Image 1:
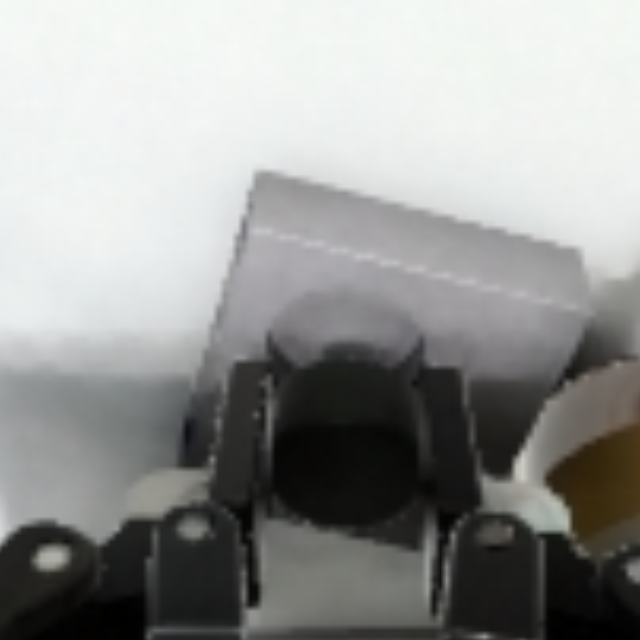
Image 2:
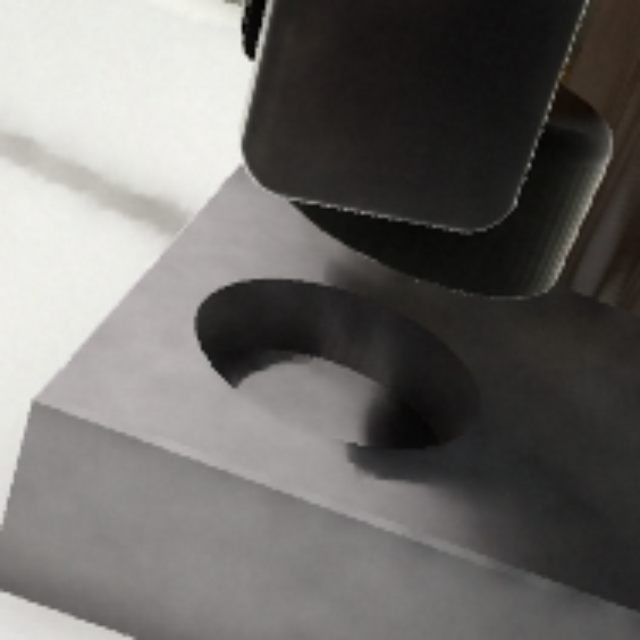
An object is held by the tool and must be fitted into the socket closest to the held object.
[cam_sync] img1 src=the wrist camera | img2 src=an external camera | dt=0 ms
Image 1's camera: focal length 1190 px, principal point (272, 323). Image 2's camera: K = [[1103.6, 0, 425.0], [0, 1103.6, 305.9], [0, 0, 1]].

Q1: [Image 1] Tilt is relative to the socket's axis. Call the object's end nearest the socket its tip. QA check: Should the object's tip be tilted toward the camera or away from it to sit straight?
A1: The tip should be tilted 2° away from the camera.
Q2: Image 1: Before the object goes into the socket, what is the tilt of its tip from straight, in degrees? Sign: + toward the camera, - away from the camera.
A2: +2°
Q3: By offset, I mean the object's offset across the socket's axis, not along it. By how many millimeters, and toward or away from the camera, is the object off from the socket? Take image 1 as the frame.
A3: 2.2 mm away from the camera.
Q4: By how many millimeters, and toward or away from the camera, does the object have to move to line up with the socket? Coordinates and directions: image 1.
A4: 2.2 mm toward the camera.
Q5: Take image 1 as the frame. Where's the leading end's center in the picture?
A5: (345, 417)
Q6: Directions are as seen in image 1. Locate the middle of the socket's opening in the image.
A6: (344, 351)
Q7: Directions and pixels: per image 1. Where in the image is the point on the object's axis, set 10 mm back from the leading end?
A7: (344, 458)
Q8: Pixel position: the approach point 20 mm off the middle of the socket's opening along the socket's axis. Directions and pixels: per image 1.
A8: (342, 423)
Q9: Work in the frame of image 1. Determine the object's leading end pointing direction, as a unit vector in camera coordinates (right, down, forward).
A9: [0.06, -0.64, 0.77]
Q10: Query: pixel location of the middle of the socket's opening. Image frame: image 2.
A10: (341, 355)
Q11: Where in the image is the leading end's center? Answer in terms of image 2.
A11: (416, 218)
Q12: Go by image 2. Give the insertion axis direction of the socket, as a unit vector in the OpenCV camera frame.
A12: [-0.35, 0.84, 0.41]
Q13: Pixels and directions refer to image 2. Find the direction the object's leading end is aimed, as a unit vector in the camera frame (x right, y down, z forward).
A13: [-0.38, 0.84, 0.40]
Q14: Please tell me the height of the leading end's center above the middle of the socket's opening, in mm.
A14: 16.2
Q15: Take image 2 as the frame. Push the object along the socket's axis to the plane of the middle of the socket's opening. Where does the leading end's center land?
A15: (361, 358)
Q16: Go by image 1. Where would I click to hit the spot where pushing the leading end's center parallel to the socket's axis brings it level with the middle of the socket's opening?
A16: (346, 360)
